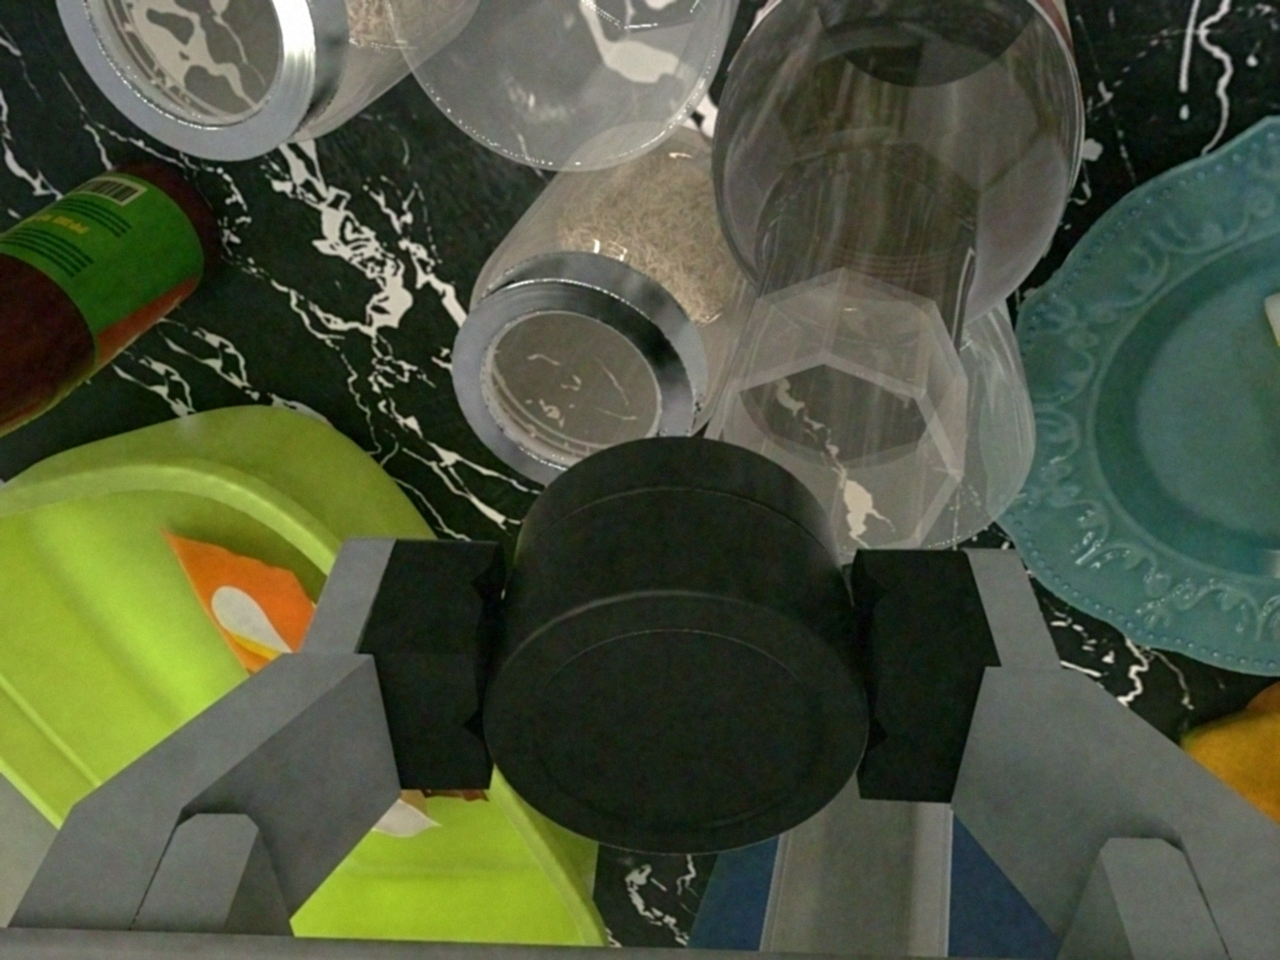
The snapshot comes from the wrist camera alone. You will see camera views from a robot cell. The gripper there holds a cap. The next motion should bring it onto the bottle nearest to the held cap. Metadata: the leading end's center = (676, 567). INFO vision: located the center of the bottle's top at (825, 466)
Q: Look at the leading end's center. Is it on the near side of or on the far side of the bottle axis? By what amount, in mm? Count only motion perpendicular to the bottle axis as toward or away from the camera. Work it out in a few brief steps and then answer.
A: Leading end at (676, 567), bottle at (825, 466)
Gap along the axis ≈ 16.7 mm
Pushed straight on, it lands at (708, 473)
Its miss has a component of 36.5 px to the far side
Scale that way ≈ 7.07 px/mm
Offset = 36.5 / 7.07 = 5.2 mm
Answer: 5.2 mm to the far side
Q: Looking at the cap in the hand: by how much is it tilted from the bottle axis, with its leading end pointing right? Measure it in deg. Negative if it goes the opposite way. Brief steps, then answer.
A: Leading end at (676, 567)
20 mm back along its center line: (674, 711)
If it were straight, that would be at (627, 713)
The difference has a component of 45.8 px right
At about 11.23 px/mm, that's 45.8 / 11.23 = 4.1 mm
Its back end leans asin(4.1 / 20) = 12° that way, so its leading end points left
Answer: -12
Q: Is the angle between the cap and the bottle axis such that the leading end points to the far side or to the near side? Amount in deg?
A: 4° to the far side
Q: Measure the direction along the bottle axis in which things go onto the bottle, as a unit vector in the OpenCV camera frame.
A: [0.25, -0.59, 0.77]
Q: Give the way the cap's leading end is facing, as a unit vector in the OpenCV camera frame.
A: [0.04, -0.57, 0.82]
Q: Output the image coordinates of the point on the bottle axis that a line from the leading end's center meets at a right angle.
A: (805, 564)
